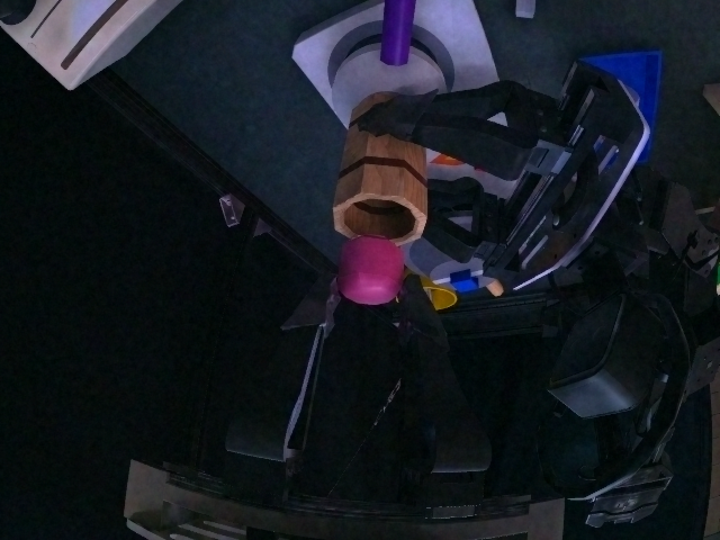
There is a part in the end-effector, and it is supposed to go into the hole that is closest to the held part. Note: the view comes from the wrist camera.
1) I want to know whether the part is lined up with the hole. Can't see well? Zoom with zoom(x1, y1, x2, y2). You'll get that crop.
zoom(290, 170, 440, 320)
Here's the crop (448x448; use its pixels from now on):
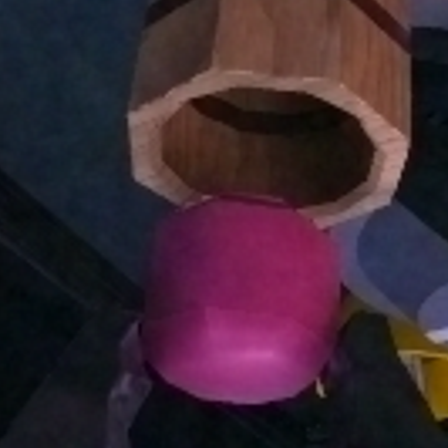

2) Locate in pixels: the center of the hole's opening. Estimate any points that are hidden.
[265, 161]

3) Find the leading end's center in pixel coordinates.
[247, 225]

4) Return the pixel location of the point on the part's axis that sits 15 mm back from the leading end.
[239, 315]

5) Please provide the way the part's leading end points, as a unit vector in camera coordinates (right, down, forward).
[0.10, -0.90, 0.43]

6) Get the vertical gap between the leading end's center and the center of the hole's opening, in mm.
10.3

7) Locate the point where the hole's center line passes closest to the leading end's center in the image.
[260, 218]

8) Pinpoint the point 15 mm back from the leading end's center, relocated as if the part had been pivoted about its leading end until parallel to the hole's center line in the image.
[238, 315]

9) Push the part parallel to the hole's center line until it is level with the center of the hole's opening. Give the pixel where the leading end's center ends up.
[252, 169]

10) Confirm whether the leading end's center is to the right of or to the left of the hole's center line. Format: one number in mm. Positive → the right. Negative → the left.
-1.8

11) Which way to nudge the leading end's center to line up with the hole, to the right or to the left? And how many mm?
1.8 mm right

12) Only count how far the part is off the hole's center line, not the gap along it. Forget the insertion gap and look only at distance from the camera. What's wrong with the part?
Too far from the camera.

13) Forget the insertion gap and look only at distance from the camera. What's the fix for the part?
Move it toward the camera.

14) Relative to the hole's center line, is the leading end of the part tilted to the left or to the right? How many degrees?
0°

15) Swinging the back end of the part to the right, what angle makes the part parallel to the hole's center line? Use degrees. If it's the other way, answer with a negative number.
0

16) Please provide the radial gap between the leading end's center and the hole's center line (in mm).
3.0

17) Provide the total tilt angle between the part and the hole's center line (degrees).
1
